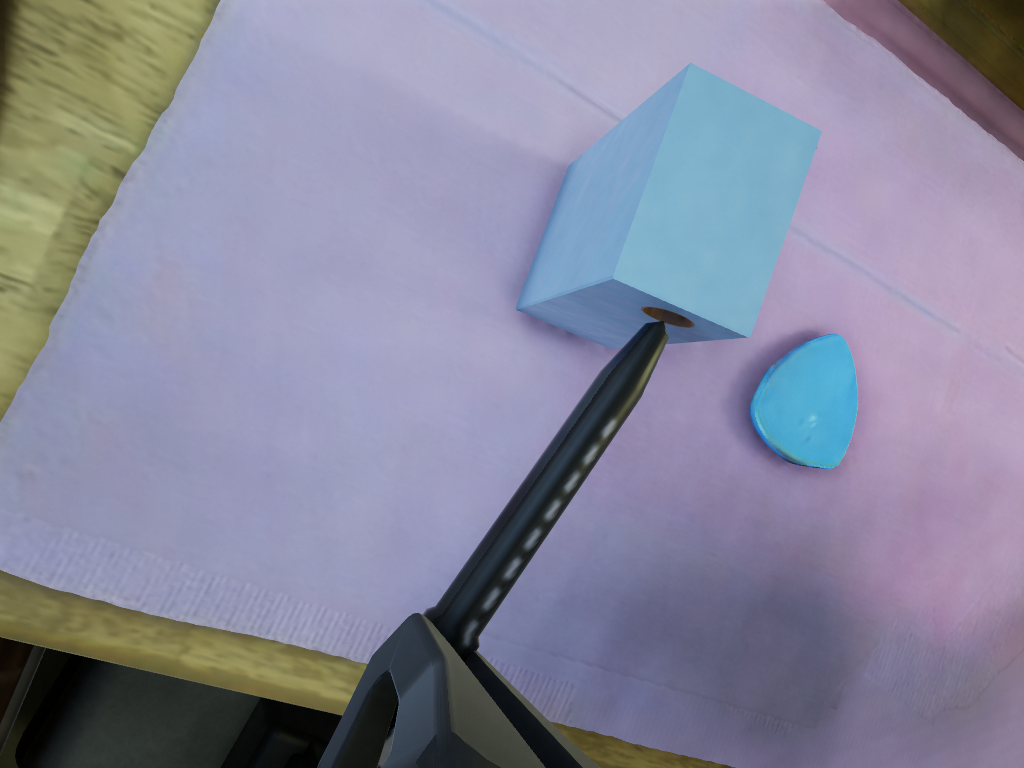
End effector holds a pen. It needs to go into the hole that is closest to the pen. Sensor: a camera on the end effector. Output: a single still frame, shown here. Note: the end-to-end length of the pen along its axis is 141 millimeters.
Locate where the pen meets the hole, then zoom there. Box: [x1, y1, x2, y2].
[510, 210, 770, 470]
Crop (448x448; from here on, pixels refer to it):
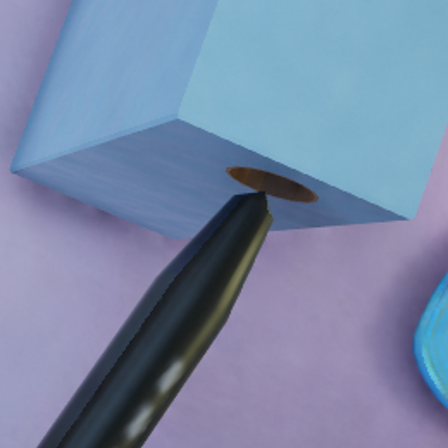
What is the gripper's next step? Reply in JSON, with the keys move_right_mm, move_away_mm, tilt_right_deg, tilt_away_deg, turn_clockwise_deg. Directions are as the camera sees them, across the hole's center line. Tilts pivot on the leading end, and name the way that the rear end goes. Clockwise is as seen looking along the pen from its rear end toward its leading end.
{"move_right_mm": 0.5, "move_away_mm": 5.9, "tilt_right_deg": 14, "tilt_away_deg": 6, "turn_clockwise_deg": 0}
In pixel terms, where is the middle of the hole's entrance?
(271, 184)
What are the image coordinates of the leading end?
(265, 190)
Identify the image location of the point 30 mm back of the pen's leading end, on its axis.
(130, 387)
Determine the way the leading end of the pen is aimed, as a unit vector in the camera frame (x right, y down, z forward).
[0.57, -0.81, 0.13]
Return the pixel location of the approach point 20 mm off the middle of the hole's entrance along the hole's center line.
(219, 330)
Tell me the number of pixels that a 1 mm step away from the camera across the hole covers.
1.7
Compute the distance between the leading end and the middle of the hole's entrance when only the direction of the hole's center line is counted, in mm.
2.3 mm
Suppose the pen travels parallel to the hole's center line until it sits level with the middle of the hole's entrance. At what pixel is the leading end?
(271, 173)
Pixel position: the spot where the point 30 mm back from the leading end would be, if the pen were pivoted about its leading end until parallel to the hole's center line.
(184, 417)
